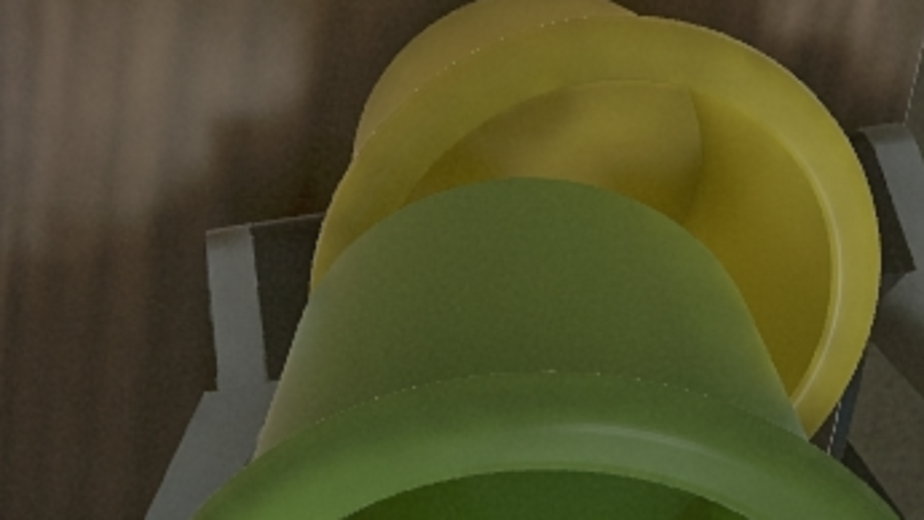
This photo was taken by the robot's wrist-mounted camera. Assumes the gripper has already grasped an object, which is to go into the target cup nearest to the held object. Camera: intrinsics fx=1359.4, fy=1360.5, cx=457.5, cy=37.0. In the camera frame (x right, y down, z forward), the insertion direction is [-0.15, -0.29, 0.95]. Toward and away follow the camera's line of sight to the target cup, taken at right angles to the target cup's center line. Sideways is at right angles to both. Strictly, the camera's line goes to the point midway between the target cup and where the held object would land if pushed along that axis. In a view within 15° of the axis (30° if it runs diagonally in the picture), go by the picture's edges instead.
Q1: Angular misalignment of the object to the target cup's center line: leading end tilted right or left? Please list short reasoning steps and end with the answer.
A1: Leading end at [524, 385]
10 mm back along its center line: [528, 461]
If it were straight, that would be at [549, 453]
The difference has a component of 22.8 px left
At about 12.92 px/mm, that's 22.8 / 12.92 = 1.8 mm
Its tail end leans asin(1.8 / 10) = 10° that way, so its leading end points right
Final answer: right
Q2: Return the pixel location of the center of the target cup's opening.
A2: [606, 306]
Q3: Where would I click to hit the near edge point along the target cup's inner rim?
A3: [519, 102]
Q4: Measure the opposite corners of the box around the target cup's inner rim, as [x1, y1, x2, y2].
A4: [367, 81, 832, 510]
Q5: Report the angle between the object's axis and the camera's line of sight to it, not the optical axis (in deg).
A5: 35
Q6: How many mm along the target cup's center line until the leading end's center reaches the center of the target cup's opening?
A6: 11.8 mm
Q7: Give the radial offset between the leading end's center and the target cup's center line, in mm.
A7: 10.1
